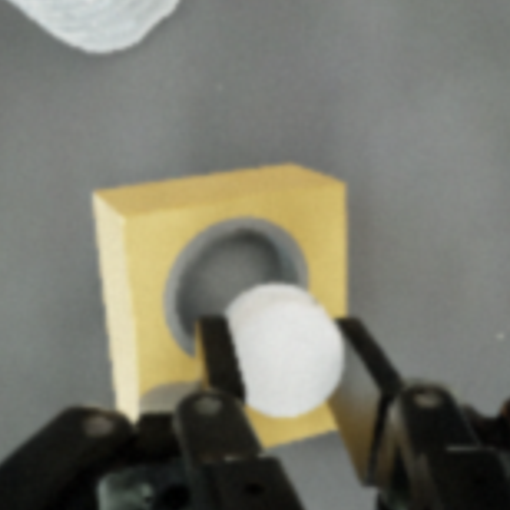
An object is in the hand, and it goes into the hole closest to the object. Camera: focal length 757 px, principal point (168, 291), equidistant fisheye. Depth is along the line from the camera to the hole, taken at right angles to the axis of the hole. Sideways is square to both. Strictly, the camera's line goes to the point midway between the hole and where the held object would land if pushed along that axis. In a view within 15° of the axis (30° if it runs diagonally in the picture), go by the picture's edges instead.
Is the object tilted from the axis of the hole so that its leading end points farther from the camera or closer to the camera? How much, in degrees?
farther, 16°
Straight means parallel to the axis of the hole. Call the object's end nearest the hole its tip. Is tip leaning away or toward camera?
away
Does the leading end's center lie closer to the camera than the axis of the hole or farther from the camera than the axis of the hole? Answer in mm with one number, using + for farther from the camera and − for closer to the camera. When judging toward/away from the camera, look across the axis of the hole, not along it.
+6.9
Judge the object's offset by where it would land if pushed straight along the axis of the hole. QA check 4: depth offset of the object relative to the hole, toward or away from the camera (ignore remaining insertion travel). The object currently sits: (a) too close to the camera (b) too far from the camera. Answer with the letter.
b
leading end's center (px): (273, 341)
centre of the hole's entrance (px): (239, 294)
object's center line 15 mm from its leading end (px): (286, 360)
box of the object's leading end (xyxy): [214, 283, 331, 397]
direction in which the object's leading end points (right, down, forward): [-0.05, -0.20, 0.98]
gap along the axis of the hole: 14.4 mm
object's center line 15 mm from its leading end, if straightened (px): (303, 367)
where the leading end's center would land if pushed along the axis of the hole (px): (249, 320)
